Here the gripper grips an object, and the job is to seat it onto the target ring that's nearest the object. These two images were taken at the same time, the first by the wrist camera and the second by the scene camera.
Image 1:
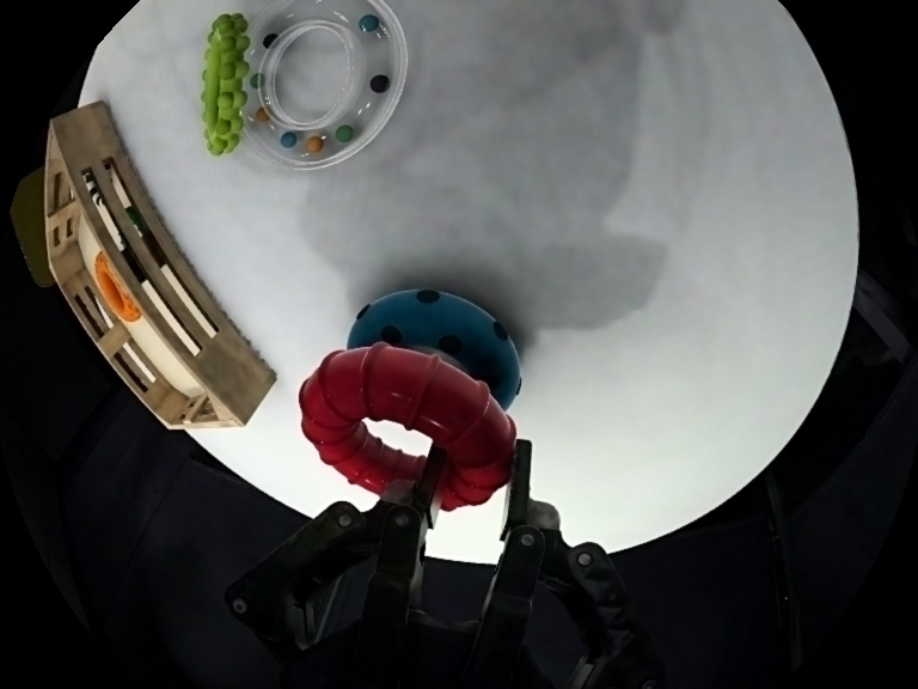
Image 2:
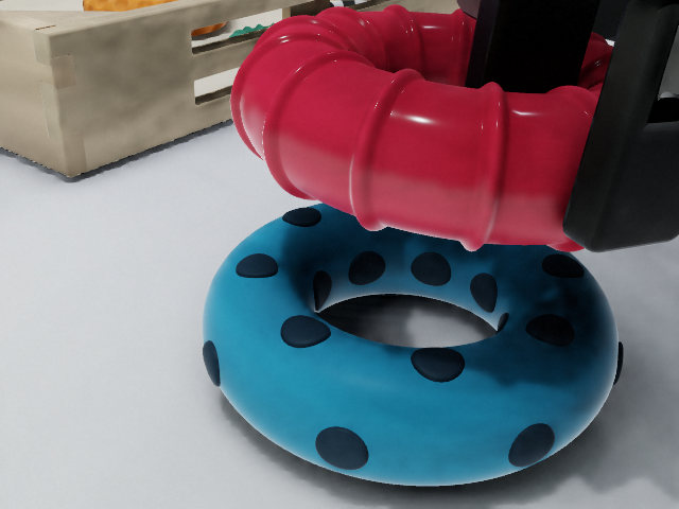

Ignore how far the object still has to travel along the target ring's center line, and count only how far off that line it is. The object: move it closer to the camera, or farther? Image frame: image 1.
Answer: Farther
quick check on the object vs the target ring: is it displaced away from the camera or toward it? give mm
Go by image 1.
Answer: toward the camera, 7.7 mm
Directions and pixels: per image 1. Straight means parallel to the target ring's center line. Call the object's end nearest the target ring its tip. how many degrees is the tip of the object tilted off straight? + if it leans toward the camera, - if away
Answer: -3°
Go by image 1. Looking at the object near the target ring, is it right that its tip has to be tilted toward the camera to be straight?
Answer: Yes
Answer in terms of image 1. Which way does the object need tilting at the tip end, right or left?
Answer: Left
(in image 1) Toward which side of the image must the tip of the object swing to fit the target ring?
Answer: Left
